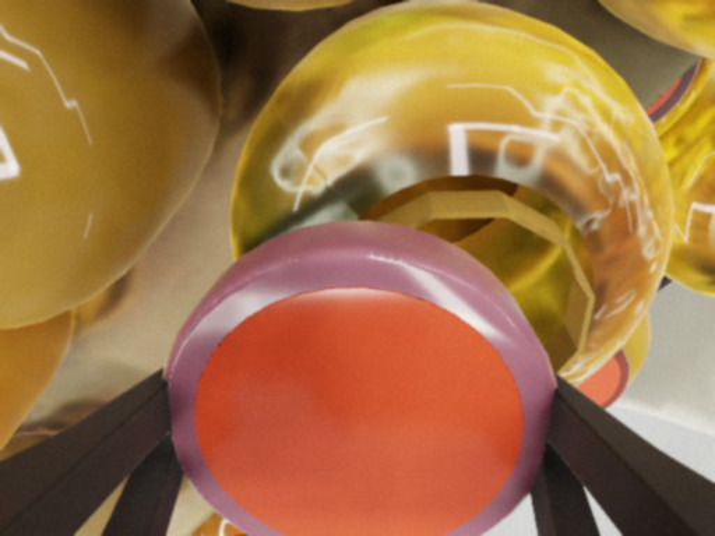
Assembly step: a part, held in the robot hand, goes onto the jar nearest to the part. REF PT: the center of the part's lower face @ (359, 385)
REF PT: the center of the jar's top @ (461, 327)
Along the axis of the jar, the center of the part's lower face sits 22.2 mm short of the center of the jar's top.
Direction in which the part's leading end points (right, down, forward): [0.04, -0.40, 0.92]

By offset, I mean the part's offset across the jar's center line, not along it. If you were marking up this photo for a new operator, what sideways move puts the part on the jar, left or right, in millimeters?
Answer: Right, 24 mm
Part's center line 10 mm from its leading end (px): (358, 416)

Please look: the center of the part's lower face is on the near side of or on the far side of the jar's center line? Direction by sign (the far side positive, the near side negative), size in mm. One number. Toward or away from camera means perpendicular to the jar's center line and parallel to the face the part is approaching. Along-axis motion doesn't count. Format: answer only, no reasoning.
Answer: -4
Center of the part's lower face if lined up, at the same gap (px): (476, 391)

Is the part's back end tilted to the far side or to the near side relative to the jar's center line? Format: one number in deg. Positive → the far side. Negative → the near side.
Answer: -7
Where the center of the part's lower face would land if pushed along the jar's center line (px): (362, 322)
